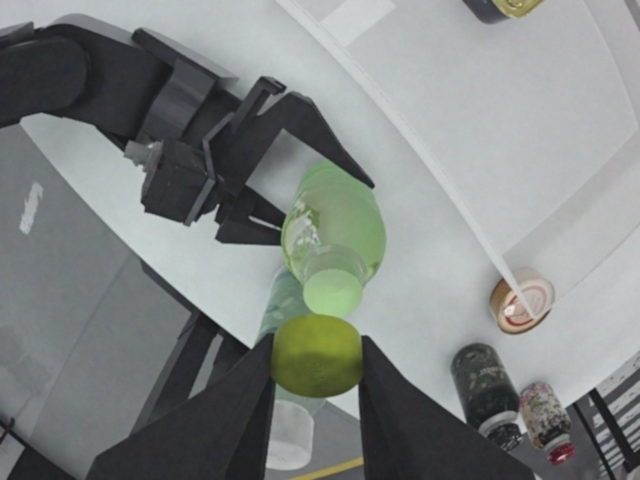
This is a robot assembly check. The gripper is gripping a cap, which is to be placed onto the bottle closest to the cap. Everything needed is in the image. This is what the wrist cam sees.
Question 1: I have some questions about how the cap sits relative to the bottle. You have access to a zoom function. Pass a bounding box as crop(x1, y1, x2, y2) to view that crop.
crop(210, 220, 420, 430)
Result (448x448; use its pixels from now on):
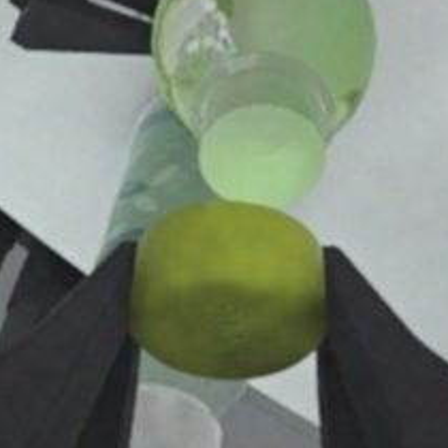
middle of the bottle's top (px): [262, 159]
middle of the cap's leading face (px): [229, 265]
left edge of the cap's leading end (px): [136, 261]
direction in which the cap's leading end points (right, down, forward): [0.03, -0.53, 0.85]
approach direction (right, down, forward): [0.04, -0.43, 0.90]
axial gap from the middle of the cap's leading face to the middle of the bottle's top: 3.25 cm
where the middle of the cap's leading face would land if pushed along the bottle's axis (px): [237, 152]
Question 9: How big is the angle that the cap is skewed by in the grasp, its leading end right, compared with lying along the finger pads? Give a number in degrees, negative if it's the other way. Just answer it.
1
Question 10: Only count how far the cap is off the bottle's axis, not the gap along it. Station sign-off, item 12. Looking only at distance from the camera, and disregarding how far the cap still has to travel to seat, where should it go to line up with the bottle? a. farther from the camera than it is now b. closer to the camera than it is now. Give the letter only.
a
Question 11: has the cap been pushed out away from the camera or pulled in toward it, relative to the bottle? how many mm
pulled in toward the camera, 1.5 mm
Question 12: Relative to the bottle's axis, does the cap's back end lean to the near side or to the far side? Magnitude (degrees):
7° to the far side
